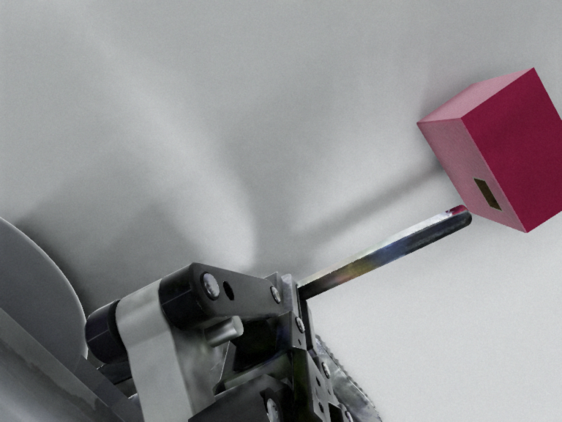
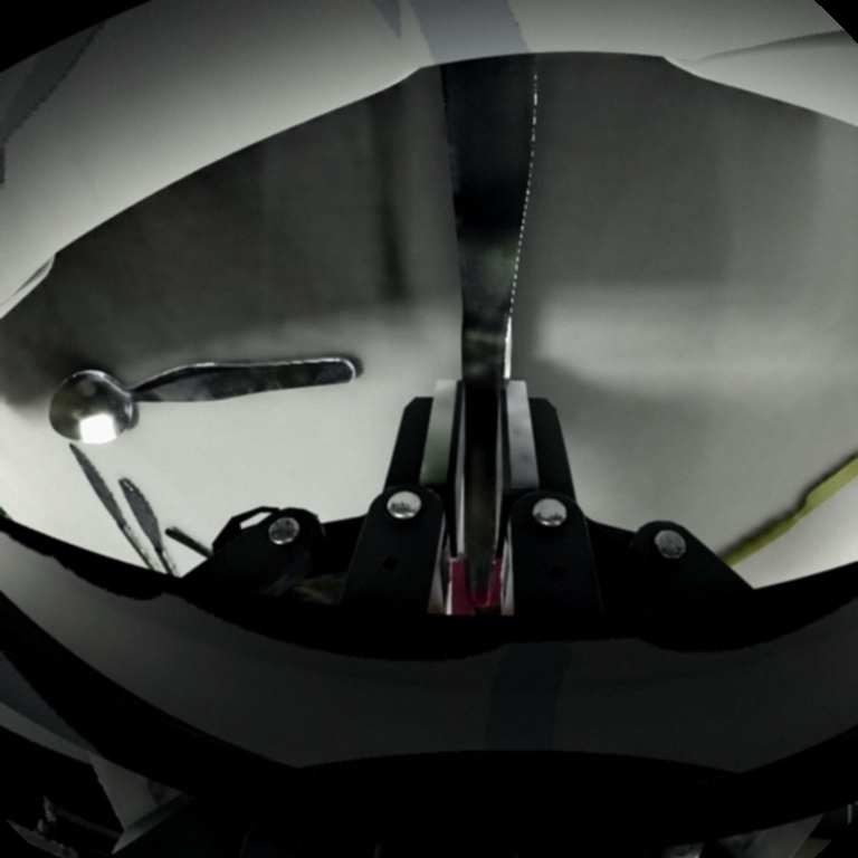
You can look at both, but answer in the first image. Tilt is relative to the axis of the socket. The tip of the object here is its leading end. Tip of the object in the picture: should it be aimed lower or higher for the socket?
higher
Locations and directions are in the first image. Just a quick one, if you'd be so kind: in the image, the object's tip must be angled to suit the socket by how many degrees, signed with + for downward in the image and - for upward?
-9°
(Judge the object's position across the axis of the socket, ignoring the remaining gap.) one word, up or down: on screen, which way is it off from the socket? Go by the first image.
down
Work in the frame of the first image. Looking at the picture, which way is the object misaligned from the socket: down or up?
Down
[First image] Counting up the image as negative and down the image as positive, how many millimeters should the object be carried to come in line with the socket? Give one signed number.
-2.4 mm
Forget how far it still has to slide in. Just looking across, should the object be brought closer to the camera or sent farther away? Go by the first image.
closer
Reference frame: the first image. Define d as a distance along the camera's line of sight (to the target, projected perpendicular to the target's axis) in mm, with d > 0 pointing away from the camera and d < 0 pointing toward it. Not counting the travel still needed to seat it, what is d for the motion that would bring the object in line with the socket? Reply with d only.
-4.2
